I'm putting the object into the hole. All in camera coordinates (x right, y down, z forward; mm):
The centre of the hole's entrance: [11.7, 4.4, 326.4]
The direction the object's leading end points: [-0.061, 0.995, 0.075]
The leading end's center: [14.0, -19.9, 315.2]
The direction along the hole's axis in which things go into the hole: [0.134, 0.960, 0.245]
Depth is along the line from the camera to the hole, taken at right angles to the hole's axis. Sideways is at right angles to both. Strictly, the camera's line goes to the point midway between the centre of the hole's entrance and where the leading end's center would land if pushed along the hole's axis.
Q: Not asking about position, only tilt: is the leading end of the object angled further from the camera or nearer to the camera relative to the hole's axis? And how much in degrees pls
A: Nearer, 10 degrees
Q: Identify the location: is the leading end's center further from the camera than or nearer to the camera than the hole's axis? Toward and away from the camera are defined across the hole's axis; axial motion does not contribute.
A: Nearer
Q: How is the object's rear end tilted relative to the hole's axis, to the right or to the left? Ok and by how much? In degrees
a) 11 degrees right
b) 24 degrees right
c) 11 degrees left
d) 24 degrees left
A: a
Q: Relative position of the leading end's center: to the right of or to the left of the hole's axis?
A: Right
